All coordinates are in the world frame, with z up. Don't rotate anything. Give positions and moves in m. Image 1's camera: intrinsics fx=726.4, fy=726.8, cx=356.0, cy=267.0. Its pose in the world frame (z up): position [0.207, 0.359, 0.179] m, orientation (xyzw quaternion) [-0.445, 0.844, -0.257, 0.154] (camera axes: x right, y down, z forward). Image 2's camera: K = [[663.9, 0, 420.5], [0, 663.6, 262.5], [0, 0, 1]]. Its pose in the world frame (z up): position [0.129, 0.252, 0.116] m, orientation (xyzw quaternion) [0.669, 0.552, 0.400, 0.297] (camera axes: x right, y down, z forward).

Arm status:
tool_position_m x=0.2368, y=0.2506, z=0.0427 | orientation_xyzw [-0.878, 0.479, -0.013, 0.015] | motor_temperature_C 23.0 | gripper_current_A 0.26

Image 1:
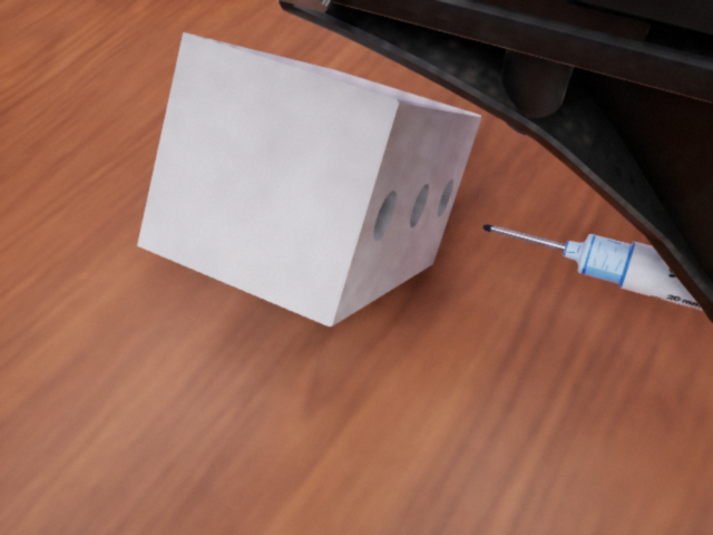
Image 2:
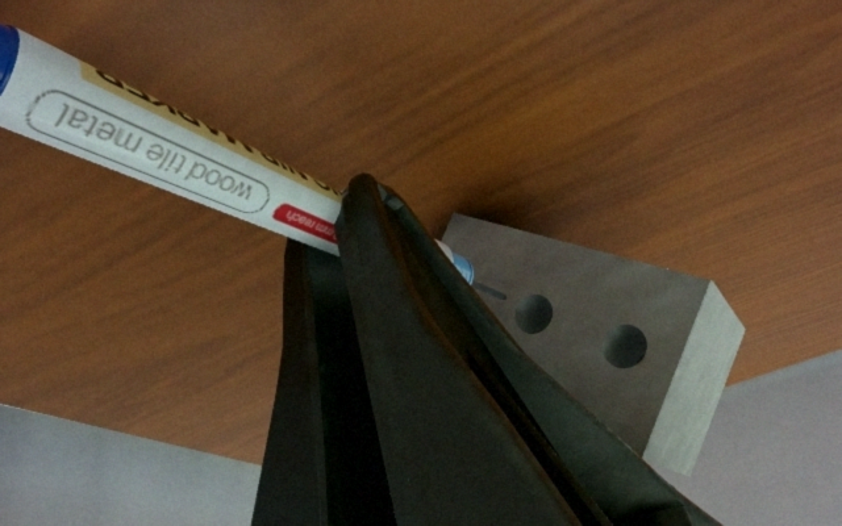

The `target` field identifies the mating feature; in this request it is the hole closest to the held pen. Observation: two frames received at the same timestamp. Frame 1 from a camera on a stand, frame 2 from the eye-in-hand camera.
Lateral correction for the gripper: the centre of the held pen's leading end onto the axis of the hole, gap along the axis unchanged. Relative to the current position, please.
x=-0.0003, y=0.0005, z=0.0000
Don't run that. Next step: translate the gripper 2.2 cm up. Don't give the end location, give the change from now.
x=0.0000, y=0.0000, z=0.0220
